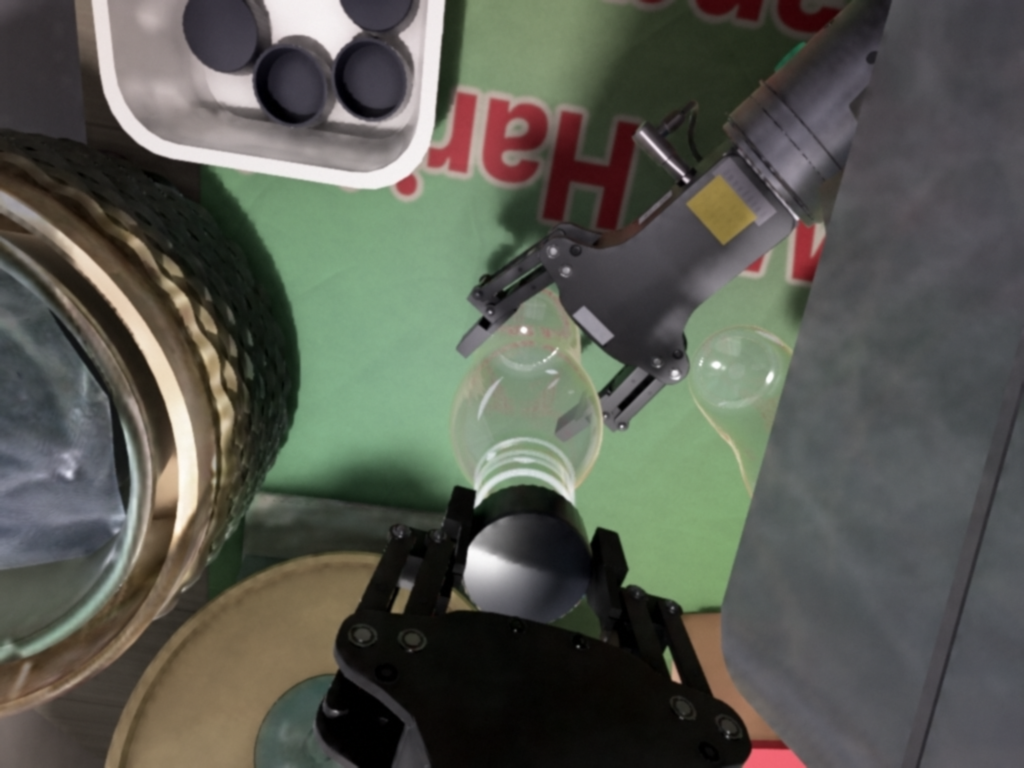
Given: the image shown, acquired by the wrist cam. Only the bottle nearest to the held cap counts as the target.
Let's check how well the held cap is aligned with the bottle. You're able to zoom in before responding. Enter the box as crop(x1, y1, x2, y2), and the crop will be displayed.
crop(400, 410, 610, 620)
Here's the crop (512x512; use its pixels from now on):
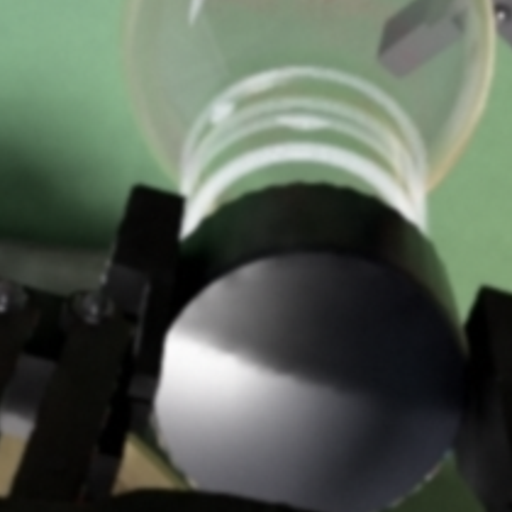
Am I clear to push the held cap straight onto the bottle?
No. Swing the held cap's back end 2° left and 6° to the far side, pivoting on its leading end. Move the held cap 6.1 mm to the near side. Then push it straight on.
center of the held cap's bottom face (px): [304, 318]
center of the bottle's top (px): [301, 255]
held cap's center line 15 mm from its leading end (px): [308, 381]
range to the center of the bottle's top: 21.0 cm
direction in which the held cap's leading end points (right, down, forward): [-0.01, -0.27, 0.96]
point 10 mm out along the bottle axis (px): [300, 298]
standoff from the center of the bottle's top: 5.9 mm
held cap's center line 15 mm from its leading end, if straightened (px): [303, 391]
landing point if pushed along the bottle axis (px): [305, 292]
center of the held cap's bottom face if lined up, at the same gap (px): [301, 280]
